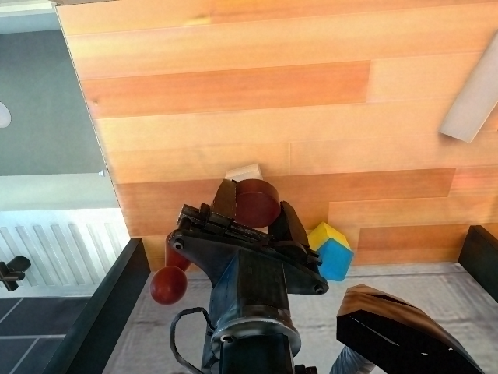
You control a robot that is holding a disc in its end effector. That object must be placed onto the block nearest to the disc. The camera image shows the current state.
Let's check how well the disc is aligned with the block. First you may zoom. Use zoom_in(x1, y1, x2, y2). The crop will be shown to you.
zoom_in(180, 130, 300, 250)
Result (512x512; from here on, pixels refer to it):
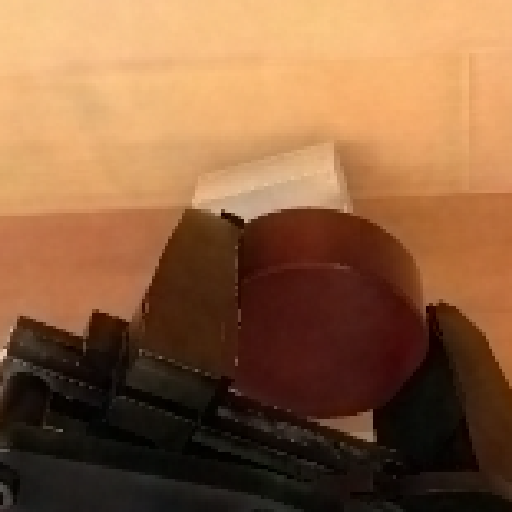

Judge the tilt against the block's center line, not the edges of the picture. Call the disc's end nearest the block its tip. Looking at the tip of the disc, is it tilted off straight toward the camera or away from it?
Toward

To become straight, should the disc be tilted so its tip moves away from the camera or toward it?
It should be tilted so its tip moves away from the camera.

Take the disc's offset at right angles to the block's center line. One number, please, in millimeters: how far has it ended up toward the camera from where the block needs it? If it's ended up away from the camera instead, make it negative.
+2 mm

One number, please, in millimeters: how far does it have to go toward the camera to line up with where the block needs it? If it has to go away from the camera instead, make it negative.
-2 mm
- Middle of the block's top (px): (282, 250)
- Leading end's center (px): (314, 286)
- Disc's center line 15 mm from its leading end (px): (310, 346)
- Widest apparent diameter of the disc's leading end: 215 px
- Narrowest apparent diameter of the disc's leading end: 155 px
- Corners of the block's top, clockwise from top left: (190, 203), (335, 167), (372, 296), (234, 328)
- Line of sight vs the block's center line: 27 degrees
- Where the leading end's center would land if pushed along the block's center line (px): (315, 242)
